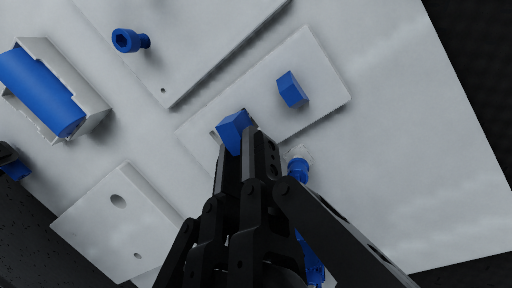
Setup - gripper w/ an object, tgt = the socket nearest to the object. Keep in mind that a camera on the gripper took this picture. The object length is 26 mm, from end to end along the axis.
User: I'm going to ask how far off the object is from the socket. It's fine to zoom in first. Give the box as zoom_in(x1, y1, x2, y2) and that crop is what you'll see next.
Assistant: zoom_in(190, 70, 290, 170)
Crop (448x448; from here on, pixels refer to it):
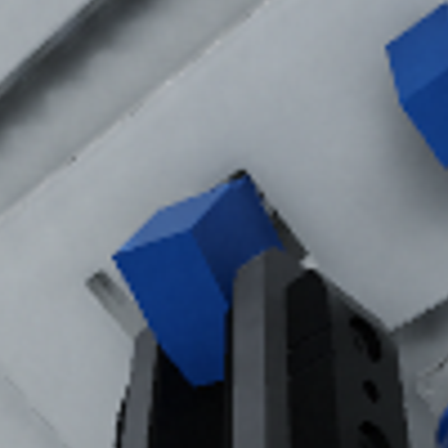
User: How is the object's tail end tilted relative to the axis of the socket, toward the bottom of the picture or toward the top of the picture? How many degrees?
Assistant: Down, 5 deg
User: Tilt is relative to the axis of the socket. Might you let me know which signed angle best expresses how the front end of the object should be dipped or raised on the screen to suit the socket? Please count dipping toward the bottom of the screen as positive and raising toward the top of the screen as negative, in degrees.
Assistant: +5°
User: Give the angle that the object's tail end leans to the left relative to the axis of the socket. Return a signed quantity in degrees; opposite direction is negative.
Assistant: +4
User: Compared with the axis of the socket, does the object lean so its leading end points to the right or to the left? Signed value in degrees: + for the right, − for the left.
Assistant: +4
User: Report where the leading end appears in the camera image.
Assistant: (249, 232)
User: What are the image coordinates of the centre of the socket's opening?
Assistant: (255, 232)
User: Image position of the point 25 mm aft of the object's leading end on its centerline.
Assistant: (189, 310)
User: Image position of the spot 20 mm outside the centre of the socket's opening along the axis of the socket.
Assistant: (218, 281)
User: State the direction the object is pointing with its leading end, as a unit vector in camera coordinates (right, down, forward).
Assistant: [0.28, -0.49, 0.83]
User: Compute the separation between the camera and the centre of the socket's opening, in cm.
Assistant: 14.9 cm
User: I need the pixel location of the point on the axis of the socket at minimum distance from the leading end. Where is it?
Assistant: (253, 234)
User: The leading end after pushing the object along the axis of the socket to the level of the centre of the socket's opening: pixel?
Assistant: (251, 230)
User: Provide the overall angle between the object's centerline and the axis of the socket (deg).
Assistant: 7 deg
